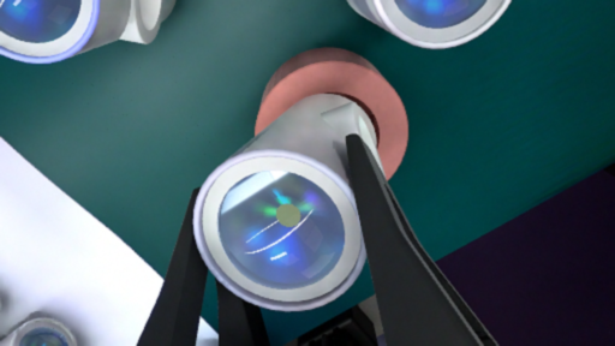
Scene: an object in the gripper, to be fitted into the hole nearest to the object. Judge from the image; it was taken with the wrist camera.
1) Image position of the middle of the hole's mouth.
(331, 139)
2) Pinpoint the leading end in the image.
(326, 143)
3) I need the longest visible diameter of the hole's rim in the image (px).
96 px
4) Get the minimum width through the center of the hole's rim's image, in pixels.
89 px
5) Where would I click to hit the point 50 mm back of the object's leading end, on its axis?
(307, 178)
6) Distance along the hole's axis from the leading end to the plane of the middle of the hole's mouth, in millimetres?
10 mm
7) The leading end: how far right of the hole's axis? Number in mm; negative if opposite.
-3
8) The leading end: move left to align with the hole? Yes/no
No
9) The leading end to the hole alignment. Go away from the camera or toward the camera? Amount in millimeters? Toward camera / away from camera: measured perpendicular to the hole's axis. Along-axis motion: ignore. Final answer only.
Away, 3 mm
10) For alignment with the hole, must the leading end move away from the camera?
Yes
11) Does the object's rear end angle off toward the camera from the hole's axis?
Yes
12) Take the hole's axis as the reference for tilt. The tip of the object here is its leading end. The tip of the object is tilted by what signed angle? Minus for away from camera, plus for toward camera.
-9°
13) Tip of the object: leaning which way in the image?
Right
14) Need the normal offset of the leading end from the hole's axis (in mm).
4 mm
